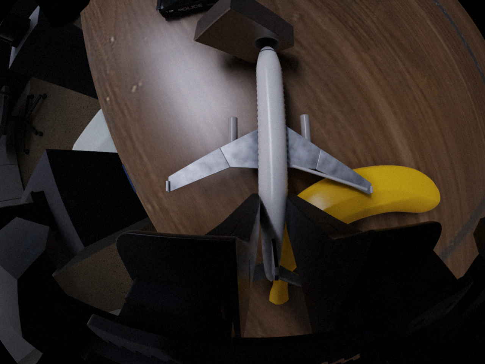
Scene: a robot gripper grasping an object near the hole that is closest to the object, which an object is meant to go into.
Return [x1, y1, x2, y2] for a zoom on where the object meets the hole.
[210, 30, 320, 140]
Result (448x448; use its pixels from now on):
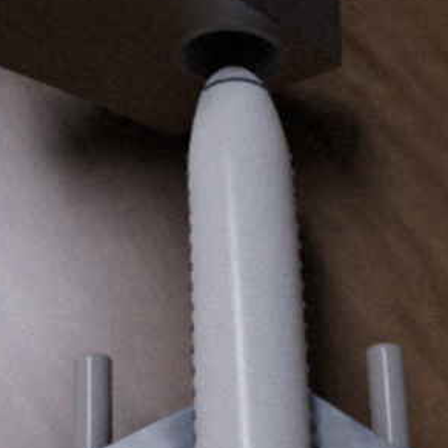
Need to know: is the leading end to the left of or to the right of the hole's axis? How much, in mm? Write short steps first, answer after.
Leading end at (232, 71), hole at (231, 58)
Gap along the axis ≈ 2.6 mm
Pushed straight in, it lands at (232, 58)
Its miss has a component of 1.3 px to the right
Scale that way ≈ 6.24 px/mm
Offset = 1.3 / 6.24 = 0.2 mm
Answer: 0.2 mm right
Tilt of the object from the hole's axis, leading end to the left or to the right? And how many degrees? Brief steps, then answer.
Leading end at (232, 71)
50 mm back along its center line: (252, 351)
If it were straight, that would be at (220, 360)
The difference has a component of 31.3 px to the right
At about 7.07 px/mm, that's 31.3 / 7.07 = 4.4 mm
Its rear end leans asin(4.4 / 50) = 5° that way, so its leading end points to the left
Answer: 5 degrees left
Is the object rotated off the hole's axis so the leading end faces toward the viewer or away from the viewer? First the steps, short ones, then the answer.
If it were straight, the object would be seen about 56° from end-on
It's seen about 50° from end-on
Its rear end leans 56 - 50 = 6° toward the viewer, so its leading end points away from the viewer
Answer: away
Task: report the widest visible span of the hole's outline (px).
100
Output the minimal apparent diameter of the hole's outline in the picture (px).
53
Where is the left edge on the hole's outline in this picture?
(181, 56)
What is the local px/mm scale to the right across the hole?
6.2
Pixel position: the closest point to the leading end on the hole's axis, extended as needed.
(231, 70)
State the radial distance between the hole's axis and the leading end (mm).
0.2
